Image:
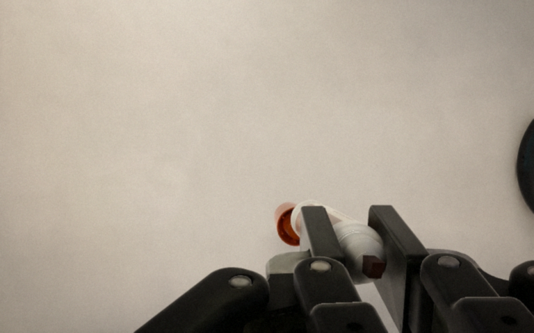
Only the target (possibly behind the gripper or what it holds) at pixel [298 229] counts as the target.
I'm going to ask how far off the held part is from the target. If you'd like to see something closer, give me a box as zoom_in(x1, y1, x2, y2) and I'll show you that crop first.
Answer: zoom_in(250, 180, 350, 280)
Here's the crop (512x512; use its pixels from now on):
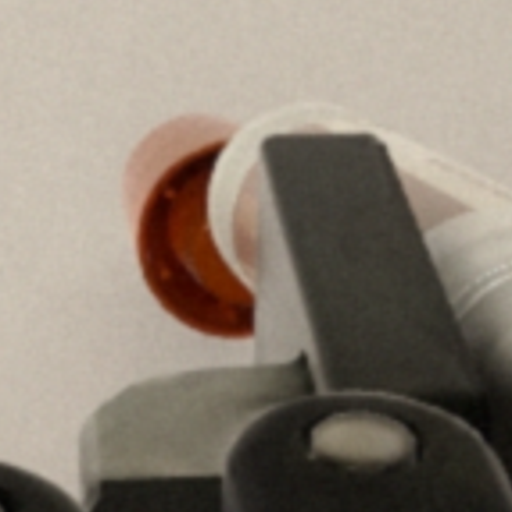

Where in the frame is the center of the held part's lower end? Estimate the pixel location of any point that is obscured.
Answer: (309, 203)

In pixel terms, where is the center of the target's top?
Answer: (250, 251)

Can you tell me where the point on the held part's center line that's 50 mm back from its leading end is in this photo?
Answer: (412, 282)

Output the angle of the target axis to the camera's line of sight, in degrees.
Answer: 16°

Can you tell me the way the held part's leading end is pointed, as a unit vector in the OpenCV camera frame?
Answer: [-0.06, -0.01, 1.00]

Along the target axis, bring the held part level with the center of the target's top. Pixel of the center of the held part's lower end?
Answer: (304, 198)

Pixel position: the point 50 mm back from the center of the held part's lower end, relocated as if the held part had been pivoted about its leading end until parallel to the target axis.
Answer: (452, 347)

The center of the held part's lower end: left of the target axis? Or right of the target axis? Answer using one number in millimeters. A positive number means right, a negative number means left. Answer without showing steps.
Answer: 4.7

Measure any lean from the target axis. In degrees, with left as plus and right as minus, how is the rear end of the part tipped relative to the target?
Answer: +3°

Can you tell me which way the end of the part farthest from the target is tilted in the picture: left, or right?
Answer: Left

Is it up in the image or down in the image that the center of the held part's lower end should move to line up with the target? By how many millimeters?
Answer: down, 4.6 mm

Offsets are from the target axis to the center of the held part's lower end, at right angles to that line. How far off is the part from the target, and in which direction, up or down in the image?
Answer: 4.6 mm up

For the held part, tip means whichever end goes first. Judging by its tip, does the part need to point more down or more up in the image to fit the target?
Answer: up

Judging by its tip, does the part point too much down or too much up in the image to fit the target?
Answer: down
